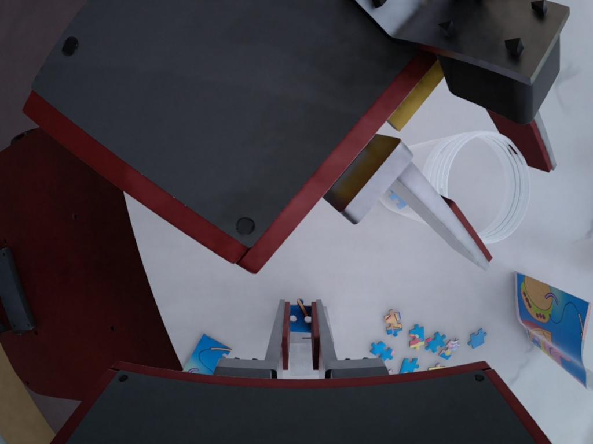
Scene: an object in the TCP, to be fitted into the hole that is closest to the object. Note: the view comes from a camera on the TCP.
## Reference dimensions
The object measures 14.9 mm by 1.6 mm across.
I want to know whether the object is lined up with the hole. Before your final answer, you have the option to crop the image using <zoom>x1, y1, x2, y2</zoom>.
<zoom>270, 270, 370, 370</zoom>
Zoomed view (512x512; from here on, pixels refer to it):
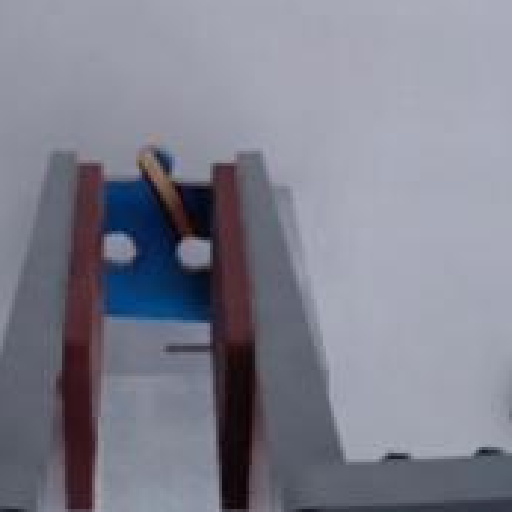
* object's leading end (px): (156, 316)
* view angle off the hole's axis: 59 deg
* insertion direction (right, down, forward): [0.02, 0.99, 0.15]
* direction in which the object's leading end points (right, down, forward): [0.01, 0.98, 0.20]
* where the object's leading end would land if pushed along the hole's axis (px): (157, 379)
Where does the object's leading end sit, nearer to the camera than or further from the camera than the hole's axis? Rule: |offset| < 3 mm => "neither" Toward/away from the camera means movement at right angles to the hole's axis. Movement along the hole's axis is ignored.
nearer
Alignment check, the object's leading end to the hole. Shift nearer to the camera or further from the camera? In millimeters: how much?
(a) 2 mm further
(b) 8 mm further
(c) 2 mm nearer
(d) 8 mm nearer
b
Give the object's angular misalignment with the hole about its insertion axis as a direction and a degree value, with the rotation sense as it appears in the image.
clockwise 8 deg
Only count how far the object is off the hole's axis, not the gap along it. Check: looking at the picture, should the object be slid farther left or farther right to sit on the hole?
Farther right
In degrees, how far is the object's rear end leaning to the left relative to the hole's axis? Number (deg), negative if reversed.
-1
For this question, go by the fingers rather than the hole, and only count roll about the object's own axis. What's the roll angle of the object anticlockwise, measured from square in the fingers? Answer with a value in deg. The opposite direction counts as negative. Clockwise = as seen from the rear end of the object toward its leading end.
-7
